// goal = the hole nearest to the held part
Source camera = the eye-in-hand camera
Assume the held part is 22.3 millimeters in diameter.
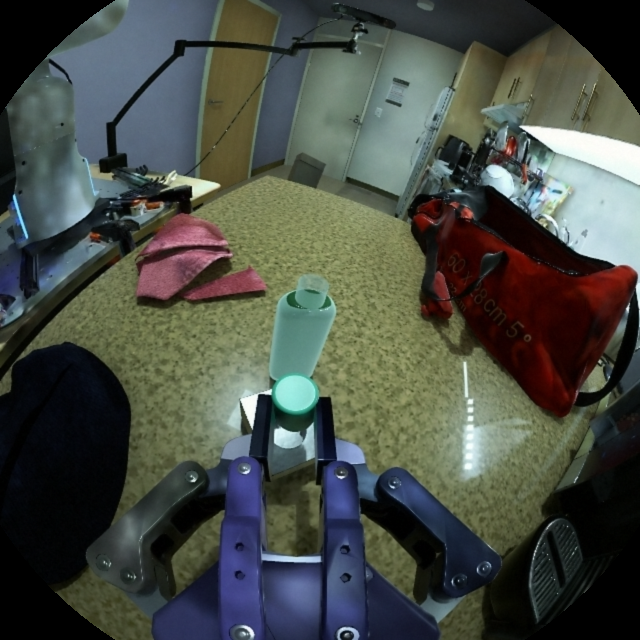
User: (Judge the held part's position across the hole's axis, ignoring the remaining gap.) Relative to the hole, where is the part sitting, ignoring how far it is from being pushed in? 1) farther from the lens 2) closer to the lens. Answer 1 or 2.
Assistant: 2

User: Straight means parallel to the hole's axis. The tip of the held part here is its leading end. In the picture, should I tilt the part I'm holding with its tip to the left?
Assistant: Yes

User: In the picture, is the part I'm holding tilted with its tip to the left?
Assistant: No
